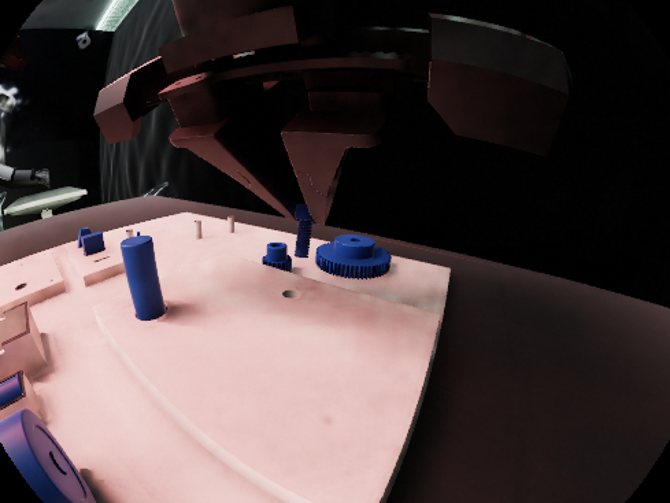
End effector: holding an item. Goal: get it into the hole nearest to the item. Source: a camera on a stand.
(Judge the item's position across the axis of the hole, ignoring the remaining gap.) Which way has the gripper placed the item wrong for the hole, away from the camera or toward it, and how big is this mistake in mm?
Away from the camera, 11 mm.
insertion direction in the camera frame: [-0.07, 0.94, 0.33]
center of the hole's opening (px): [290, 293]
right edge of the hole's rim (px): [299, 293]
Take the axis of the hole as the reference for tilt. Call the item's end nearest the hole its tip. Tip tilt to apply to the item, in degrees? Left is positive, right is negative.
-6°
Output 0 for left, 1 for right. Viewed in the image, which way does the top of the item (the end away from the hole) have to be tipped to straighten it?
0
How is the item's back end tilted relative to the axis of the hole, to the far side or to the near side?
far side
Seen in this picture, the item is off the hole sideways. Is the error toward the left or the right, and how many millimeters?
Toward the right, 5 mm
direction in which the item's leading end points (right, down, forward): [-0.14, 0.98, 0.10]
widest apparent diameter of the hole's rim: 17 px
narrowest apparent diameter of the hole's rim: 8 px
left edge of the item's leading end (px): [293, 255]
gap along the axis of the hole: 16 mm
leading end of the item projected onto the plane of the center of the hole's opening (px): [300, 284]
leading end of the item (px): [301, 256]
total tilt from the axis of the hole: 14°
